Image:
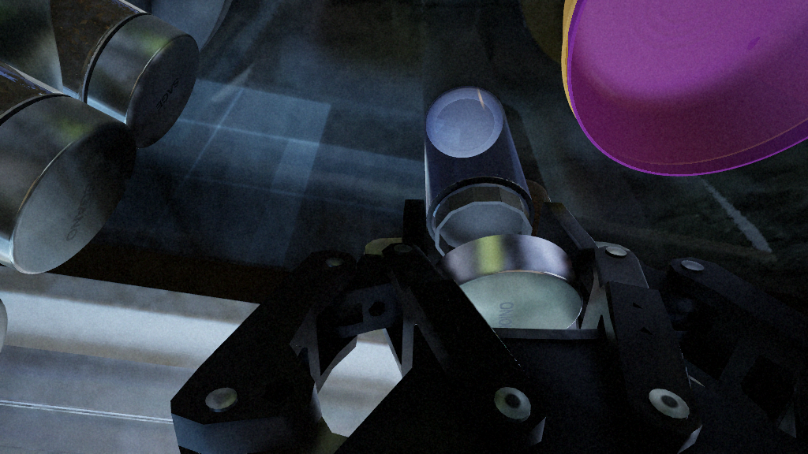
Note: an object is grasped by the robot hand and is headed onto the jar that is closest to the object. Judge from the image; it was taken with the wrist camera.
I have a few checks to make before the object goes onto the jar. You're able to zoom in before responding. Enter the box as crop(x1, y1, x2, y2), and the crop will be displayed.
crop(350, 110, 660, 420)
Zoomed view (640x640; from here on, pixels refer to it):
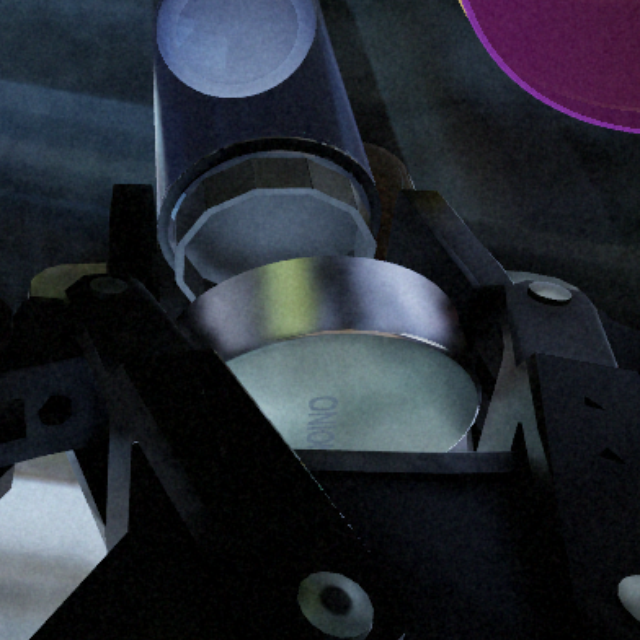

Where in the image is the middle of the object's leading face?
[308, 351]

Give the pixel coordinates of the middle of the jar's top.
[274, 263]

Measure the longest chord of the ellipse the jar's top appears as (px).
201 px

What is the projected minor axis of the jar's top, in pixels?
140 px

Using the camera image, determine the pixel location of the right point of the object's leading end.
[459, 330]

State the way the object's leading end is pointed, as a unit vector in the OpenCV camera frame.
[0.00, -0.74, 0.68]

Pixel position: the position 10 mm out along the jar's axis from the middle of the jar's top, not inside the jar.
[280, 302]

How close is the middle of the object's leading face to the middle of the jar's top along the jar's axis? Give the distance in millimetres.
34.2 mm

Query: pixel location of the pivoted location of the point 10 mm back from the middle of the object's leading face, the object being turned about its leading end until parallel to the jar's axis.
[317, 405]

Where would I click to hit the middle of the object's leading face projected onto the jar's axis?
[297, 412]

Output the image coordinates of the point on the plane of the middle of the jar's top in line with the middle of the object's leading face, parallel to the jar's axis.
[281, 202]

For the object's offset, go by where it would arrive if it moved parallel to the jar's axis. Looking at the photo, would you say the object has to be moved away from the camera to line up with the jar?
Yes

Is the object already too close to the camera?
Yes

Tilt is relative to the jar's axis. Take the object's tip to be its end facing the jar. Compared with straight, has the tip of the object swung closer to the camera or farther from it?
closer

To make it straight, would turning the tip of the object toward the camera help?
No

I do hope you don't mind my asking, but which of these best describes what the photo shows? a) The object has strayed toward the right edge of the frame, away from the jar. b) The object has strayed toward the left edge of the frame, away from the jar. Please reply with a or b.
a

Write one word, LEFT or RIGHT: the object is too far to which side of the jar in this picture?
RIGHT
